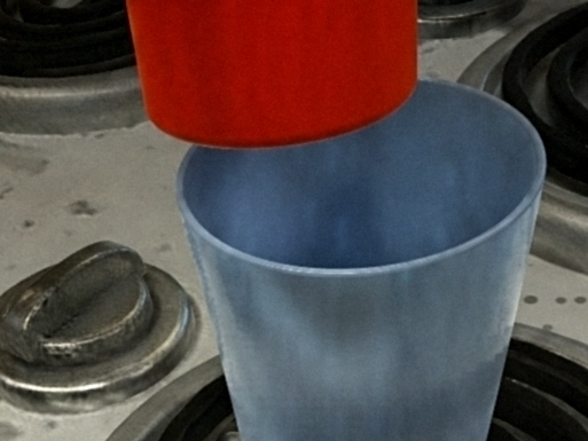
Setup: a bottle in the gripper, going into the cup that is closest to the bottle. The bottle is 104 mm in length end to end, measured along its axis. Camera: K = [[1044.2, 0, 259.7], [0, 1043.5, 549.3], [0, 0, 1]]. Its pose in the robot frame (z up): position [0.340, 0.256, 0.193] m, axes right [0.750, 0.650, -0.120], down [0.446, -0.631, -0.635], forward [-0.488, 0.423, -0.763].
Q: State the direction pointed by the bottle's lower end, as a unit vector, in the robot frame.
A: [0.09, -0.12, -0.99]
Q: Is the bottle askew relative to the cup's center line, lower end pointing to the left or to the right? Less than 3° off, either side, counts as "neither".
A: neither
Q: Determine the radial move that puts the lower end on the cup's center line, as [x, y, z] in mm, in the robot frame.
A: [5.7, 7.3, 0.0]
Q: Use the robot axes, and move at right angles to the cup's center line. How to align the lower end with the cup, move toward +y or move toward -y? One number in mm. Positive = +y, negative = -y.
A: 7.3
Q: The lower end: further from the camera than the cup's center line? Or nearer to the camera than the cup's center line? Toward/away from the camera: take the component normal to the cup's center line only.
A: Nearer
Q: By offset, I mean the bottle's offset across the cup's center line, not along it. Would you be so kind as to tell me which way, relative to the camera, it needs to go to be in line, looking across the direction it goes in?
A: Away from the camera
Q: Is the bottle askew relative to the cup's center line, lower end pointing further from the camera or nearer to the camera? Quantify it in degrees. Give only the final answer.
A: Nearer, 8.7°
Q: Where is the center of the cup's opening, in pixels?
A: (358, 164)
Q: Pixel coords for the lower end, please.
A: (281, 101)
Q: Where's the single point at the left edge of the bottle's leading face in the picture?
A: (148, 115)
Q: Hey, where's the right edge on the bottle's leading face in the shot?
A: (416, 87)
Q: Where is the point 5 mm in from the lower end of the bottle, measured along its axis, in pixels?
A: (277, 58)
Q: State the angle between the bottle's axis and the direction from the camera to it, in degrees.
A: 71.8°
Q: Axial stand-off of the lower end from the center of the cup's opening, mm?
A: 10.6 mm
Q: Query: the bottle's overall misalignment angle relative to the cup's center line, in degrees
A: 8.8°
